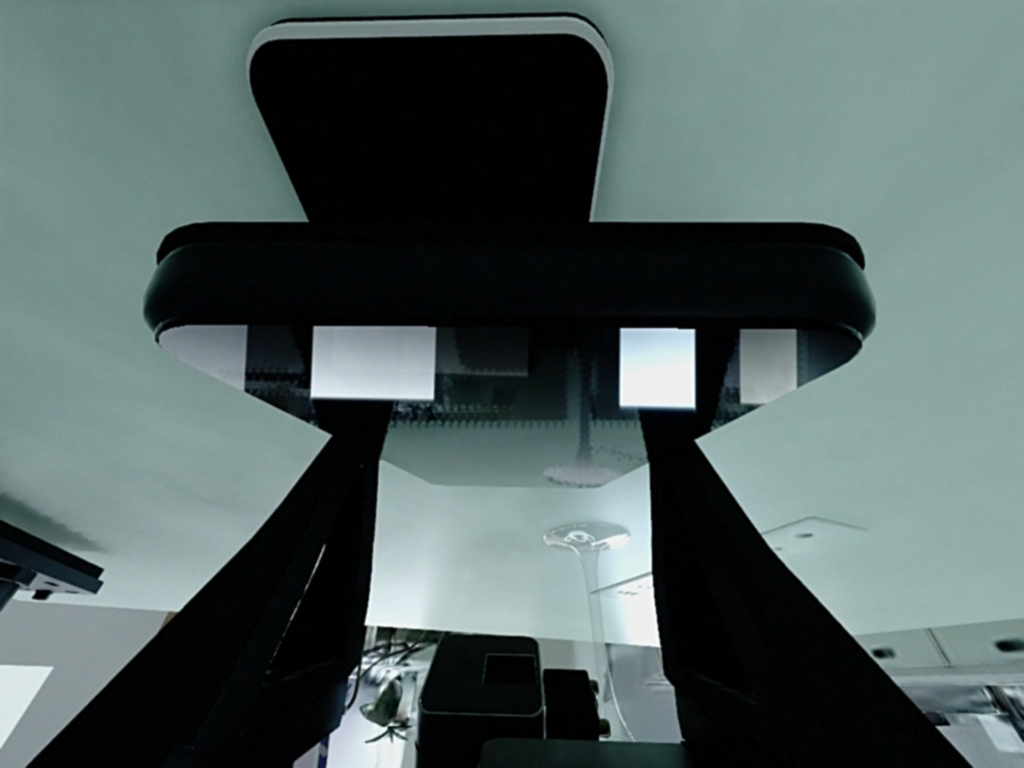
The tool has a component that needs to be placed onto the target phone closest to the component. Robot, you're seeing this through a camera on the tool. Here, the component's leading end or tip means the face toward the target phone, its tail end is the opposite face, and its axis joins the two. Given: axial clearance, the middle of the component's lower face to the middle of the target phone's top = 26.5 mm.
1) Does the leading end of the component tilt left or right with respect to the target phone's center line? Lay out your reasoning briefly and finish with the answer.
Leading end at [513, 423]
10 mm back along its center line: [512, 457]
If it were straight, that would be at [512, 453]
The difference has a component of 1.1 px right
At about 3.58 px/mm, that's 1.1 / 3.58 = 0.3 mm
Its tail end leans asin(0.3 / 10) = 2° that way, so its leading end points left
Answer: Left
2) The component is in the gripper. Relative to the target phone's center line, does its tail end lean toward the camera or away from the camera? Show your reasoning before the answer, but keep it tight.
If it were straight, the component would be seen about 56° from end-on
It's seen about 75° from end-on
Its tail end leans 75 - 56 = 19° away from the camera, so its leading end points toward the camera
Answer: Away
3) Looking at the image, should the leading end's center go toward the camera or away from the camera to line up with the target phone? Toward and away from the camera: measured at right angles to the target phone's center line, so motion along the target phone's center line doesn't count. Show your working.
Leading end at [513, 423], target phone at [466, 346]
Gap along the axis ≈ 26.5 mm
Pushed straight on, it lands at [514, 358]
Its miss has a component of 7.3 px away from the camera
Scale that way ≈ 2.12 px/mm
Offset = 7.3 / 2.12 = 3.4 mm
Answer: Toward
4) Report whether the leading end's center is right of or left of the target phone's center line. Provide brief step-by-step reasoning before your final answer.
Leading end at [513, 423], target phone at [466, 346]
Gap along the axis ≈ 26.5 mm
Pushed straight on, it lands at [514, 358]
Its miss has a component of 48.5 px right
Scale that way ≈ 3.01 px/mm
Offset = 48.5 / 3.01 = 16.1 mm
Answer: Right
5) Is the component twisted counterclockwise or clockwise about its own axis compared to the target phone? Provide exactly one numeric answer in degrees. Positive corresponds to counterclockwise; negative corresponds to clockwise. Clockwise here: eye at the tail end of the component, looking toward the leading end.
0
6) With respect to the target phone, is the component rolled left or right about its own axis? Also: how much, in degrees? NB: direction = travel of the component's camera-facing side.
0 degrees
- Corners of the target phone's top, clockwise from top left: [223, 38], [619, 30], [555, 458], [413, 457]
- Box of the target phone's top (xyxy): [223, 30, 619, 458]
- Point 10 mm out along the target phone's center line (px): [463, 369]
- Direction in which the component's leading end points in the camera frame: [0.02, -0.93, 0.36]
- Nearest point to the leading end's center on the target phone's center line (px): [457, 412]
